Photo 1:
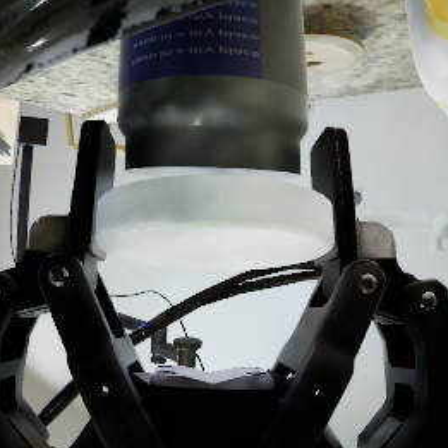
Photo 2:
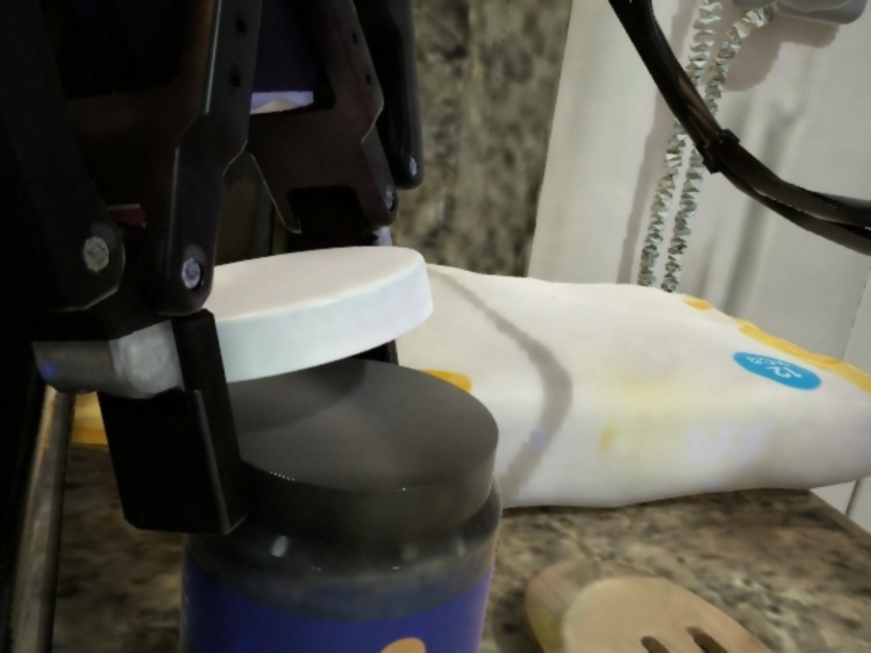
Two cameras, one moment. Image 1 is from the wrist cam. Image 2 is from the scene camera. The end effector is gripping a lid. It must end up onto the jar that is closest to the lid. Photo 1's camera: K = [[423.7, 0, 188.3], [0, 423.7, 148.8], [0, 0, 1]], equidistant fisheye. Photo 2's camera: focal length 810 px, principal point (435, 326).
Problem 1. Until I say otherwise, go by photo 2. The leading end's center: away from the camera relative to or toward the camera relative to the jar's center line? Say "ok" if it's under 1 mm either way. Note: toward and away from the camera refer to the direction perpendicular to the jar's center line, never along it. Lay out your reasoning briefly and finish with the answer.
Photo 2: leading end at (272, 332), jar at (355, 411)
Photo 1: leading end at (214, 215), jar at (212, 176)
Let g be the gap along the axis, d the offset away from photo 2's camera, and s the offset to the right in photo 2
s ≈ -17.7 mm
In photo 2 it looks 14.4 mm out along the axis: 0.9 g + 0.44 d + 0.03 s = 14.4
In photo 1 it looks 0.8 mm across the axis (right is positive): 0.92 d + 0.39 s = 0.8
Solving: g = 12.5 mm, d = 8.4 mm
Final answer: Away

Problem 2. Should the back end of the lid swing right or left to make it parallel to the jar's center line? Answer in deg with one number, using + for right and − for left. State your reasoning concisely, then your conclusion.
Leading end at (272, 332)
10 mm back along its center line: (262, 284)
If it were straight, that would be at (274, 285)
The difference has a component of 13.0 px left
At about 5.13 px/mm, that's 13.0 / 5.13 = 2.5 mm
Its back end leans asin(2.5 / 10) = 14° that way, so its leading end points right
Final answer: +14

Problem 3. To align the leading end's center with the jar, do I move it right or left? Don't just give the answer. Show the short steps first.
Leading end at (272, 332), jar at (355, 411)
Gap along the axis ≈ 12.4 mm
Pushed straight on, it lands at (268, 388)
Its miss has a component of 87.6 px left
Scale that way ≈ 4.95 px/mm
Offset = 87.6 / 4.95 = 17.7 mm
Final answer: Right

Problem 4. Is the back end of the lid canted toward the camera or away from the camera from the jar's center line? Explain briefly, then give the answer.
If it were straight, the lid would be seen about 69° from end-on
It's seen about 77° from end-on
Its back end leans 77 - 69 = 8° away from the camera, so its leading end points toward the camera
Final answer: Away

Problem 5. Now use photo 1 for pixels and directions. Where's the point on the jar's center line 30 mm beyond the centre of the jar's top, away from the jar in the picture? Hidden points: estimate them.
(210, 267)

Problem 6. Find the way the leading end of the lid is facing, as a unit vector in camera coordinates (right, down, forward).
[0.04, -0.91, 0.41]

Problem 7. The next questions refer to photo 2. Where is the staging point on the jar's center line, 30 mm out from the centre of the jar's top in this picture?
(369, 268)

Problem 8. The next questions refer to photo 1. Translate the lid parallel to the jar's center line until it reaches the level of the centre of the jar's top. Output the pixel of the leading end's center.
(215, 171)
